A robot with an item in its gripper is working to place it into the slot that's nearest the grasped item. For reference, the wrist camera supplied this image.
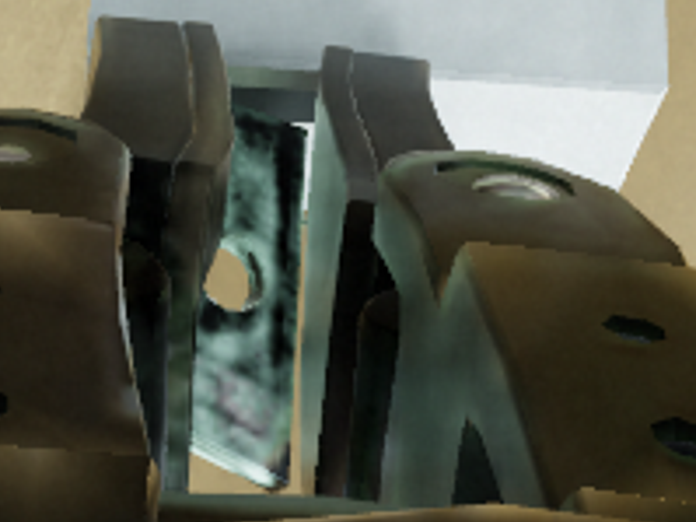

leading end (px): (238, 101)
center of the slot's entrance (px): (235, 102)
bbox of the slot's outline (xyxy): [143, 79, 330, 124]
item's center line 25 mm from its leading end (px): (216, 468)
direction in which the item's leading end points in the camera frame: [0.07, -0.86, 0.50]
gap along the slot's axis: 1.0 mm
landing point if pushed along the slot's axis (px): (239, 87)
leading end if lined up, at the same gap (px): (234, 115)
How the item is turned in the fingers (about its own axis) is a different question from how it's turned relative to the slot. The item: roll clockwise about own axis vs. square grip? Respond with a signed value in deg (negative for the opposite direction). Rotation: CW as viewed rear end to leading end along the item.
20
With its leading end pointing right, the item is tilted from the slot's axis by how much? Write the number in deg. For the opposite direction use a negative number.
0
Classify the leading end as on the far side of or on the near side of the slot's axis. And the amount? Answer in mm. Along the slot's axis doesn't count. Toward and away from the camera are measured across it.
near side, 2.7 mm
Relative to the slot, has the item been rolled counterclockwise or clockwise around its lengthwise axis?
clockwise
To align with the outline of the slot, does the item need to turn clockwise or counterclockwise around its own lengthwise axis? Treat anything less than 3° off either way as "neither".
counterclockwise
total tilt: 1°
